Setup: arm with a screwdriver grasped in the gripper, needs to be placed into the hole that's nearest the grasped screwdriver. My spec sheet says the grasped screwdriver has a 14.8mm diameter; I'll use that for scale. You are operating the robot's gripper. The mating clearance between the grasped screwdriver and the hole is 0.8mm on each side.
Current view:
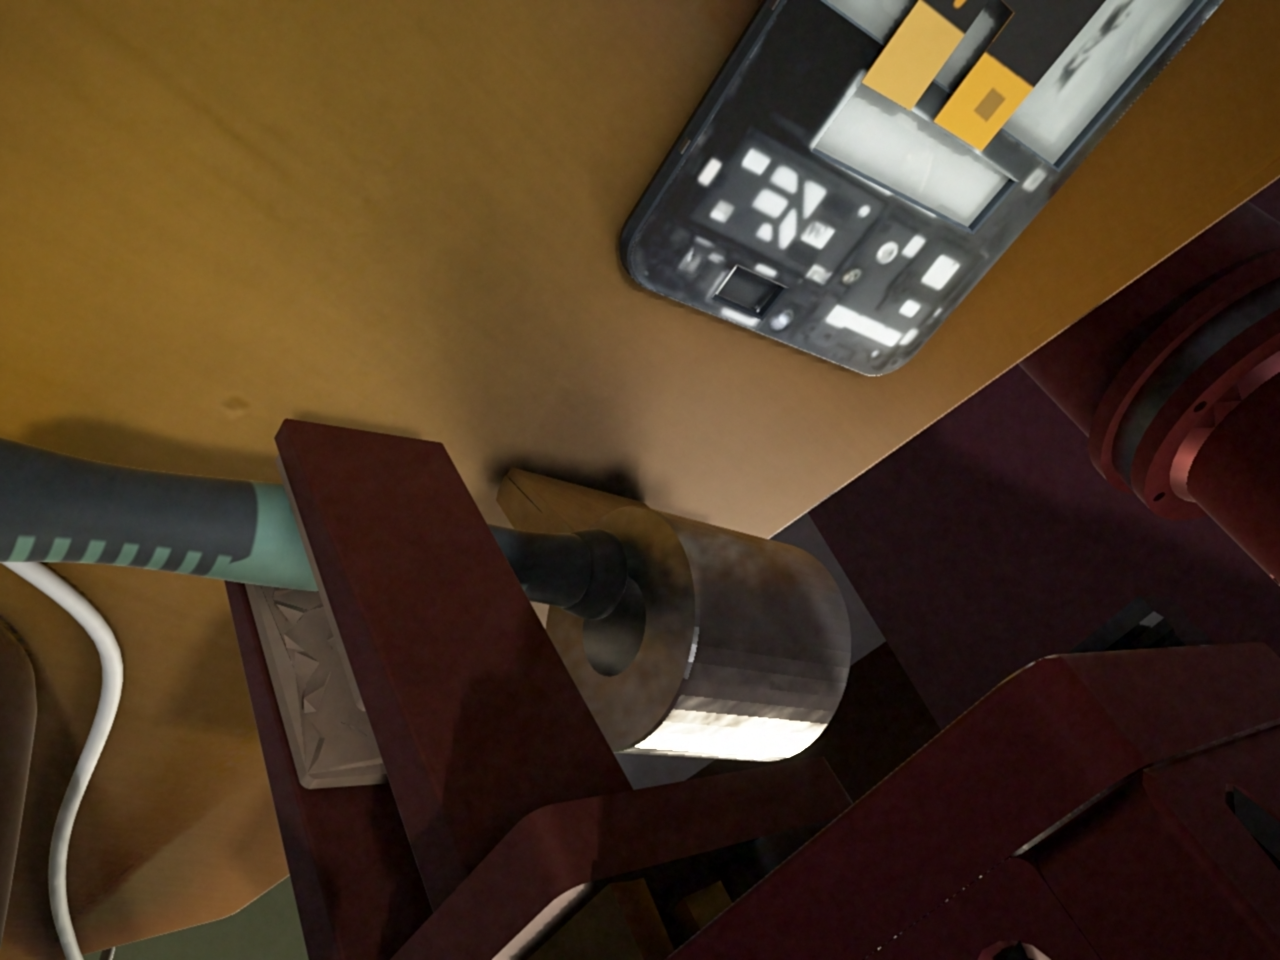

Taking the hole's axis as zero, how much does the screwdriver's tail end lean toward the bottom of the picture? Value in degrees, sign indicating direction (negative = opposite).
3
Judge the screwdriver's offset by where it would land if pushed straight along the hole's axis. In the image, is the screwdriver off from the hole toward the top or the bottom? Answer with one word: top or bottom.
top
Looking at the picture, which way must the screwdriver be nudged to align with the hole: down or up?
Down
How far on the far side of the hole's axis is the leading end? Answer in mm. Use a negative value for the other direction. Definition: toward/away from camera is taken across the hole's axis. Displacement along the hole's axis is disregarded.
4
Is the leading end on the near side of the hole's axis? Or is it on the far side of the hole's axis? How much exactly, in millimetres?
4 mm to the far side
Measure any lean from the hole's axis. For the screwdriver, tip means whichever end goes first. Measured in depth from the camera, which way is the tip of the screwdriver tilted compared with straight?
Away from the camera
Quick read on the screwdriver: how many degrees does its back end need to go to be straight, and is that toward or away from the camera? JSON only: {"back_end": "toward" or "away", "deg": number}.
{"back_end": "away", "deg": 4}
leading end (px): (606, 575)
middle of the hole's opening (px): (613, 624)
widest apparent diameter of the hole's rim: 102 px
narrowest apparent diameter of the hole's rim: 62 px
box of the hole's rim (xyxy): [582, 574, 645, 676]
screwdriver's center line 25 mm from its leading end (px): (479, 559)
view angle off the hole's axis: 52 degrees
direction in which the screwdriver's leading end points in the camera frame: [0.73, 0.16, 0.66]
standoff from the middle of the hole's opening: 0 mm
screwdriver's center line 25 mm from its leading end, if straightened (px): (475, 549)
